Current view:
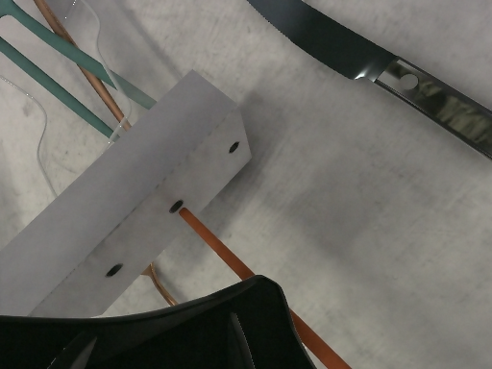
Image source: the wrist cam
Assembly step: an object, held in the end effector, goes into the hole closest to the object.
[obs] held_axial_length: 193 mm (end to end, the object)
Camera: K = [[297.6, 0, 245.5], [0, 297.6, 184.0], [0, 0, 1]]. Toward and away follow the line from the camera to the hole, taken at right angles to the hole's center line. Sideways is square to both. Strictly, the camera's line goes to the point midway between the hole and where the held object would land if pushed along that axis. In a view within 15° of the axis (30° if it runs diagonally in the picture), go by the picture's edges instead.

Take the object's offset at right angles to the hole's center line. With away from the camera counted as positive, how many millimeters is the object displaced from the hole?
2.6 mm
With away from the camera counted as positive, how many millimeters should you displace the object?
-2.6 mm
